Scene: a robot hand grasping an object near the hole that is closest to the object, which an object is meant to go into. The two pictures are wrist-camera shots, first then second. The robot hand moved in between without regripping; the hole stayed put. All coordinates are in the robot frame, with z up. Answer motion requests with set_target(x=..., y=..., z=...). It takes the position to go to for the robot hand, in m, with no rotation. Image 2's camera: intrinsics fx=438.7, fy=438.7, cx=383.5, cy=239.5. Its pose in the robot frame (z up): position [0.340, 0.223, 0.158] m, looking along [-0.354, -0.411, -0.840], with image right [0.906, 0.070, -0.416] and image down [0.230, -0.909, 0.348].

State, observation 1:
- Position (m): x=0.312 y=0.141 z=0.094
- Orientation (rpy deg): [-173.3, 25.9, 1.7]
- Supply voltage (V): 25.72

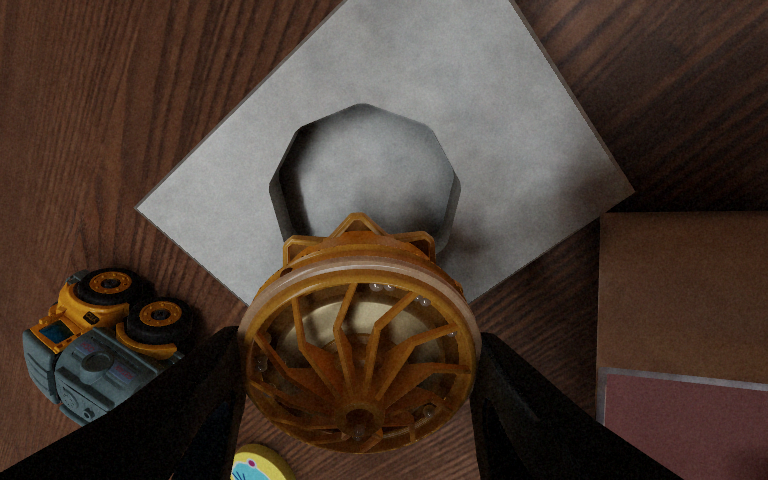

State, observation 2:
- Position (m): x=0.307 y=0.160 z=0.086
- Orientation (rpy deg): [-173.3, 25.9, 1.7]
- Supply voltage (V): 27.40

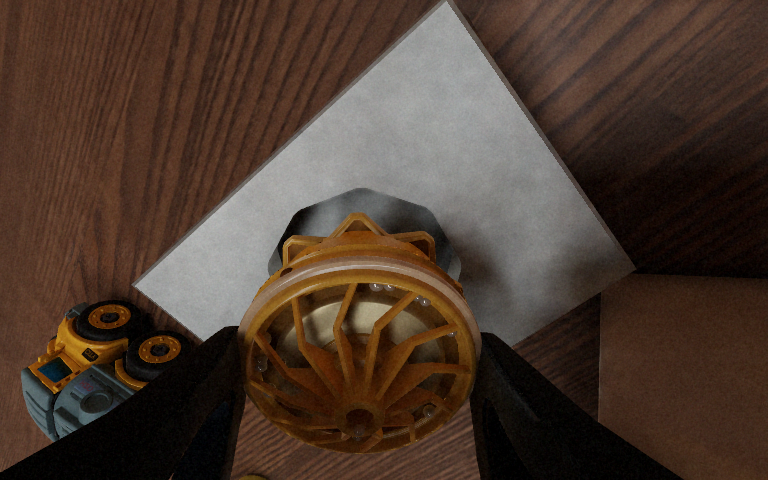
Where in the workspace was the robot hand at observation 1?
x=0.312 y=0.141 z=0.094
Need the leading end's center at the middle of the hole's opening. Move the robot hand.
set_target(x=0.304, y=0.162, z=0.079)
